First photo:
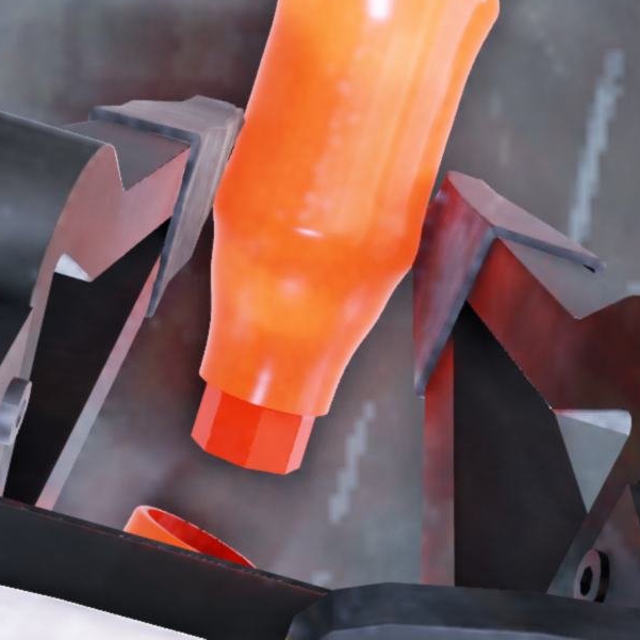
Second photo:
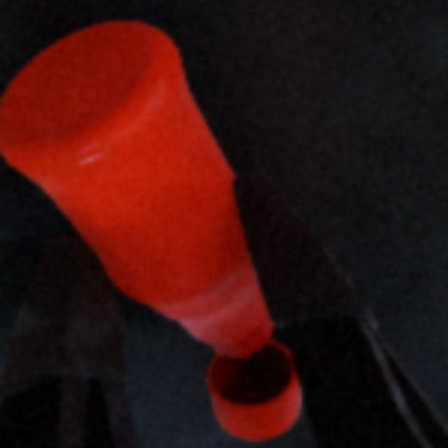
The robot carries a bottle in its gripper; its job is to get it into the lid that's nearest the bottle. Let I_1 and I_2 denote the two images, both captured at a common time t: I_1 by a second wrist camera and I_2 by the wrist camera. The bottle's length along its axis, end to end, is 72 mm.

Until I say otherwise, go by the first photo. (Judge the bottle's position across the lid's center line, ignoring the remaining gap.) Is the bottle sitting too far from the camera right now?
Yes
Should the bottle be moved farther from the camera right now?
No
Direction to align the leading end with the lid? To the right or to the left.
right
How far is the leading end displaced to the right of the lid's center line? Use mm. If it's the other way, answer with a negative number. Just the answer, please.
-1
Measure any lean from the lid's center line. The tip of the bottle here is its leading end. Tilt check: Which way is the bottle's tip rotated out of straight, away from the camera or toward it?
The tip is rotated 12° away from the camera.
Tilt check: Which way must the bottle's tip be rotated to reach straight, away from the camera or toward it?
The tip must be rotated 12° toward the camera.
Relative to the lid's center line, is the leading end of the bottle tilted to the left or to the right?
right
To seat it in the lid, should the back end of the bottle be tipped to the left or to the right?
right
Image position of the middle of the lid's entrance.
[201, 541]
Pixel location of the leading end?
[245, 452]
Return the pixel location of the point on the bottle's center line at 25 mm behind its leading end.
[297, 282]
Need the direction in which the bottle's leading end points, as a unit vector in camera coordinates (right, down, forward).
[-0.30, 0.95, 0.07]
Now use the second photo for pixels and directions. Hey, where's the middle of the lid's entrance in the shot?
[251, 371]
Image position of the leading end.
[241, 326]
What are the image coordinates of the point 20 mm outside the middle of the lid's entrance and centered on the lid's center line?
[240, 308]
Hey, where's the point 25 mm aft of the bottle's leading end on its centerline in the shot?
[196, 259]
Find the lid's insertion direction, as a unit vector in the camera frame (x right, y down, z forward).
[0.15, 0.78, 0.60]
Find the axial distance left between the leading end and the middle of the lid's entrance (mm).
13
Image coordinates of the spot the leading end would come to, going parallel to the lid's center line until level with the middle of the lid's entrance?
[248, 367]
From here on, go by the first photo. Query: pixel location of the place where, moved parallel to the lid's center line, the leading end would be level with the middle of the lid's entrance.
[197, 536]
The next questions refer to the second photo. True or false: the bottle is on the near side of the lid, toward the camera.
False
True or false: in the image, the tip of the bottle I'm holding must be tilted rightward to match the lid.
False
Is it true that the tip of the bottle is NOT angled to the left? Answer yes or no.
yes
